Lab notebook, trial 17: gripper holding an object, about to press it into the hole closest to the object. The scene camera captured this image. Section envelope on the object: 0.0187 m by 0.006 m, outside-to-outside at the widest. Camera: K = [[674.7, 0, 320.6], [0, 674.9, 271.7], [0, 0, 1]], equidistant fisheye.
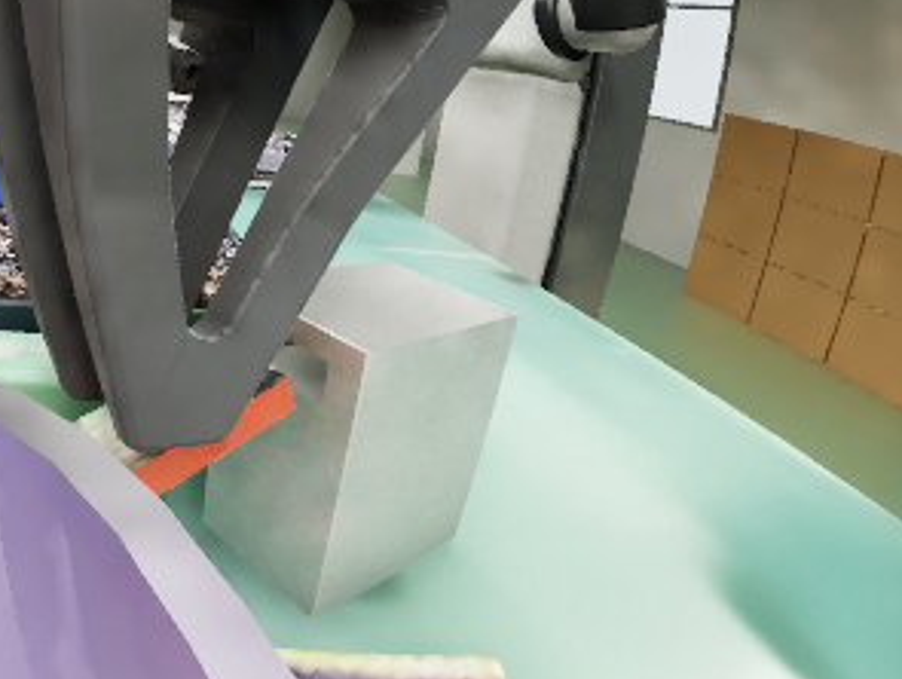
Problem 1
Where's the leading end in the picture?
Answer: (253, 374)

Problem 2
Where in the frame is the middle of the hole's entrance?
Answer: (280, 357)

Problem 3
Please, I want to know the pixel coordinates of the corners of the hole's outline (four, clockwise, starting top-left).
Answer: (243, 313), (329, 362), (321, 406), (238, 353)

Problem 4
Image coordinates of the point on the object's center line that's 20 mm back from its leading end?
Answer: (143, 440)

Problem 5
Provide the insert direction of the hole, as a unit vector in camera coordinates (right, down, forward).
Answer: [0.72, -0.08, 0.69]

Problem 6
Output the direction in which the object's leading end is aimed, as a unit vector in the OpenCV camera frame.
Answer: [0.72, -0.38, 0.58]

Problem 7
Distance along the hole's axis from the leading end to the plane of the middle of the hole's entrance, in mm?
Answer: 3.4 mm

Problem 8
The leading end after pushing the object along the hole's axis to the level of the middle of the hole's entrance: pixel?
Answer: (271, 370)

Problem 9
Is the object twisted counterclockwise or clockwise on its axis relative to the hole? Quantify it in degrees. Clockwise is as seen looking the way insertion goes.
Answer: Counterclockwise, 10 degrees

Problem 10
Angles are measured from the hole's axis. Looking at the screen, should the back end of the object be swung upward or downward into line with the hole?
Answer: upward

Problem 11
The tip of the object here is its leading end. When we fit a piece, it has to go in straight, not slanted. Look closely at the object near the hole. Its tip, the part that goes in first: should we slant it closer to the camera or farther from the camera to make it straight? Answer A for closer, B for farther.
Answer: B

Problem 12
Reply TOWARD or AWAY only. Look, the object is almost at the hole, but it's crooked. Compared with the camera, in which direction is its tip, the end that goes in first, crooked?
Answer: TOWARD

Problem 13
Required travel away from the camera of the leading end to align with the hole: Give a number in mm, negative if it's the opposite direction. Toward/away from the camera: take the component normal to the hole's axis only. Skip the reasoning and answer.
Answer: -2.9

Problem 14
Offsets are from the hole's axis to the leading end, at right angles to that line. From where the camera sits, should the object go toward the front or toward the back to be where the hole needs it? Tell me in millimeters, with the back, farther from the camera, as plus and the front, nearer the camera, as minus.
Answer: -2.9 mm
